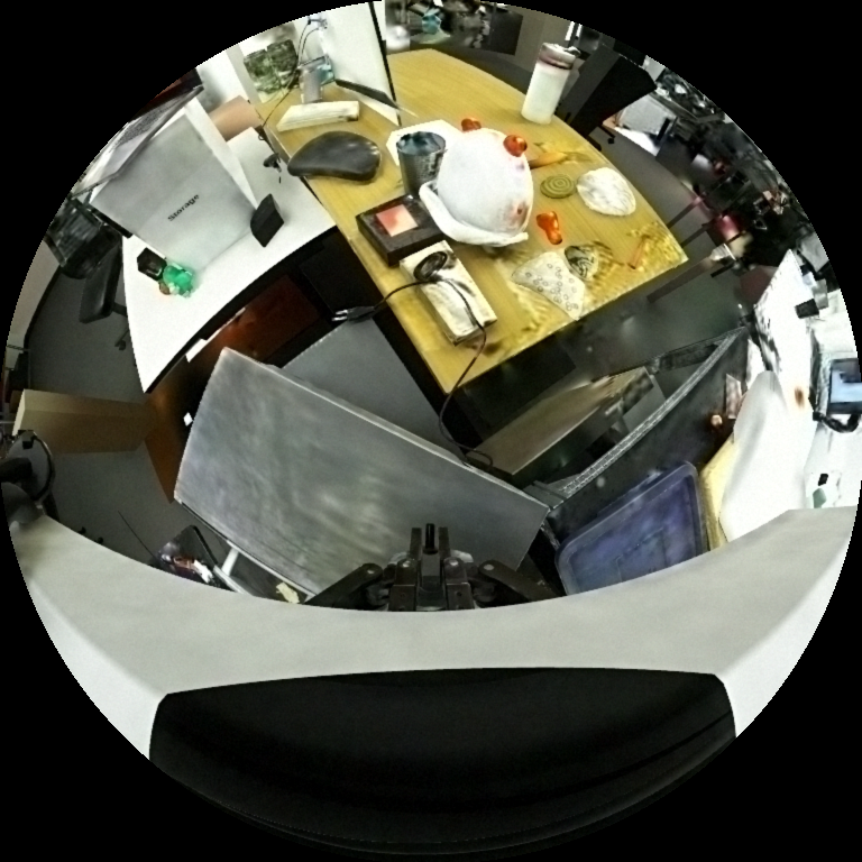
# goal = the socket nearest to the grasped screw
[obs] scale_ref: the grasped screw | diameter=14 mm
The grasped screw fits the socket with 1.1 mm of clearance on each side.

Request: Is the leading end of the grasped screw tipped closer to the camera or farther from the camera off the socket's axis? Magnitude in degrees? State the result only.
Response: closer, 6°
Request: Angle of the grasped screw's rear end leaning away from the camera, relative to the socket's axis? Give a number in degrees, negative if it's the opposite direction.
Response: 6
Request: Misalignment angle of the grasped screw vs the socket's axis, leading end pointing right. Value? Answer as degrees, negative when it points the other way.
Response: 0
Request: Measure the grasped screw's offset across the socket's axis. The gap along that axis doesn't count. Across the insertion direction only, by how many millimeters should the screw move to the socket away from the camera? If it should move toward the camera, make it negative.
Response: +15 mm
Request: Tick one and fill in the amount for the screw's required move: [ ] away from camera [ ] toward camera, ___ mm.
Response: Away from camera, 15 mm
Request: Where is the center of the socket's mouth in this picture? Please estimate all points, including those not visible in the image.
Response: x=432, y=586
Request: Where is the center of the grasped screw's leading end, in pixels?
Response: x=429, y=554
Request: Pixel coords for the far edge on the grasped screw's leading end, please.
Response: x=429, y=551
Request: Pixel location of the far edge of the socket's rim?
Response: x=432, y=582
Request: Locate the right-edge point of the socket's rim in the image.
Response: x=442, y=586
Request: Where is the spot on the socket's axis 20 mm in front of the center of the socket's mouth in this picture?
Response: x=432, y=563
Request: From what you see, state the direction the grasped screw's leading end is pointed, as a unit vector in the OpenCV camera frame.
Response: [-0.02, 0.99, -0.12]
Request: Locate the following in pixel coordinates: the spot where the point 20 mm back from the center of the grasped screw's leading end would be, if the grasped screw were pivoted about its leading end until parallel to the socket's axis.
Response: x=430, y=526
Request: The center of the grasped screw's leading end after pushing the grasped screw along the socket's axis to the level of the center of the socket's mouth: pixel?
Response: x=428, y=596
